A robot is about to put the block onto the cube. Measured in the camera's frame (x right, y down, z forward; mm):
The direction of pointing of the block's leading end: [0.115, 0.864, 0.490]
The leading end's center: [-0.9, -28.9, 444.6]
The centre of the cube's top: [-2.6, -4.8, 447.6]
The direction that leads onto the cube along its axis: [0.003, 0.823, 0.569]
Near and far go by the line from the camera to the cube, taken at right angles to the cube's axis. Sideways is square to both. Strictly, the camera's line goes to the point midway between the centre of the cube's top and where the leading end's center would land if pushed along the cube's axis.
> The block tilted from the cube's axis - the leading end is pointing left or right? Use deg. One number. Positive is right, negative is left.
6.4

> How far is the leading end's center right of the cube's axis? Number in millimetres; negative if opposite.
2

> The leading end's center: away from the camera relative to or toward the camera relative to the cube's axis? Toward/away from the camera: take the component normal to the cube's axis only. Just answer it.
Away

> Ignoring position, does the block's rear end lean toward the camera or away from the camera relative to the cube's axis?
Away
